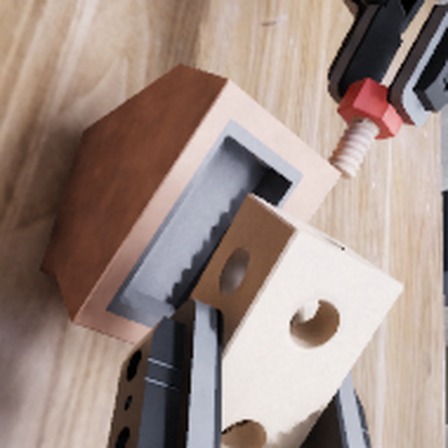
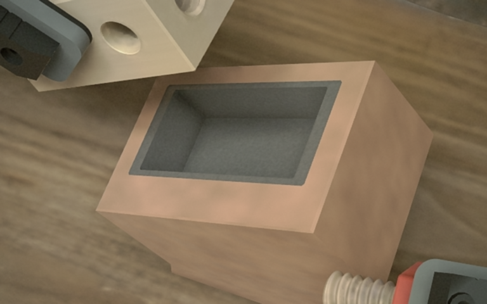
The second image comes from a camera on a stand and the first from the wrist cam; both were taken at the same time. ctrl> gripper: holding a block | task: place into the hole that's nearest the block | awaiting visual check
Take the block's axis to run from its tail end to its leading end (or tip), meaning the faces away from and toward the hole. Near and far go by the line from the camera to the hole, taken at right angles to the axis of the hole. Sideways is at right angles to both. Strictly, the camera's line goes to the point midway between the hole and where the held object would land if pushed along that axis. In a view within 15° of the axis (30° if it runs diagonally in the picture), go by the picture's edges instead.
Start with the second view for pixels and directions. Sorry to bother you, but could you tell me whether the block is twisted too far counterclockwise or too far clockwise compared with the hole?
Counterclockwise

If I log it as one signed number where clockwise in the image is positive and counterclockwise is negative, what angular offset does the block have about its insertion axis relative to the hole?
-5.3°

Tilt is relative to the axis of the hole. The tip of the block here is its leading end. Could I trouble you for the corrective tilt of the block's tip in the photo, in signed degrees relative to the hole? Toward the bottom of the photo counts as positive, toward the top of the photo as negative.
-8.6°

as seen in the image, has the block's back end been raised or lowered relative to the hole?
it's been raised.

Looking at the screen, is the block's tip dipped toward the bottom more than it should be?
Yes

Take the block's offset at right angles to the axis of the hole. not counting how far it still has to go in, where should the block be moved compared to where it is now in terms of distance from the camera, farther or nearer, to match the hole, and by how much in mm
nearer, 9.6 mm

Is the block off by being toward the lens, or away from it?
Away from the lens, 9.6 mm.

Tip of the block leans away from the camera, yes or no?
No
